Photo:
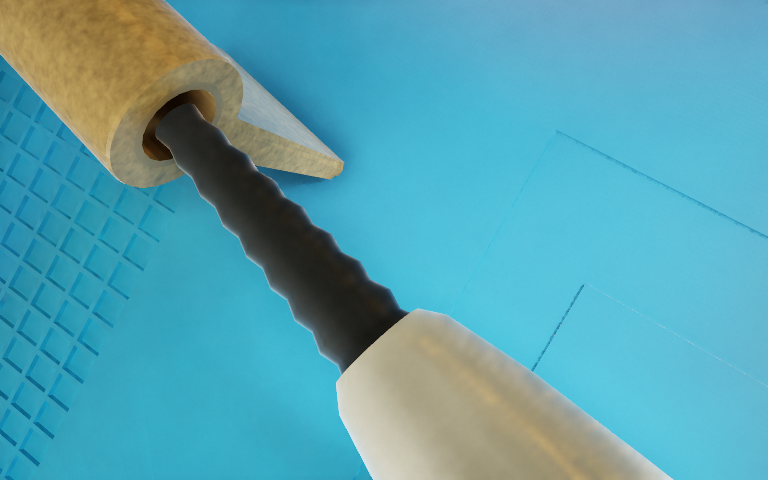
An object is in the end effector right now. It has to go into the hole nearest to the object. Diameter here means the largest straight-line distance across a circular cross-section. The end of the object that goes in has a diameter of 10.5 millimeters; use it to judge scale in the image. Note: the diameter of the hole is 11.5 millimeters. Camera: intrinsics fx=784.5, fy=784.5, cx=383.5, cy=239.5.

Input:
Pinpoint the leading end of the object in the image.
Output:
(176, 122)
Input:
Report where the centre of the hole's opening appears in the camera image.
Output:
(180, 125)
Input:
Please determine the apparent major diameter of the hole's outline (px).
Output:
89 px
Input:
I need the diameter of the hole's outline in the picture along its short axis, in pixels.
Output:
50 px
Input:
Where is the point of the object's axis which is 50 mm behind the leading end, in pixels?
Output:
(448, 424)
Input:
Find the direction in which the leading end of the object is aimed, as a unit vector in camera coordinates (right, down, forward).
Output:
[-0.67, -0.72, 0.19]
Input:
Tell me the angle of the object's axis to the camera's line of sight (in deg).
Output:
63°
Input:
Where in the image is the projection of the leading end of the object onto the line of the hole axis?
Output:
(185, 131)
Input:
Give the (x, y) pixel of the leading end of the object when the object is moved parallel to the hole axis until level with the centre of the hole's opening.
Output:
(170, 116)
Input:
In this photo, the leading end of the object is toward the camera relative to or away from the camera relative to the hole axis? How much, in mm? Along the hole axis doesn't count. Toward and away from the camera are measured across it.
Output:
toward, 2.9 mm
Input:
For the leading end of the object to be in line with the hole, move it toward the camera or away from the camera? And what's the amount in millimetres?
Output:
away, 2.9 mm
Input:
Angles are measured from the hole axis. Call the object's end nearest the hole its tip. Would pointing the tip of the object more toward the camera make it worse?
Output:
Yes
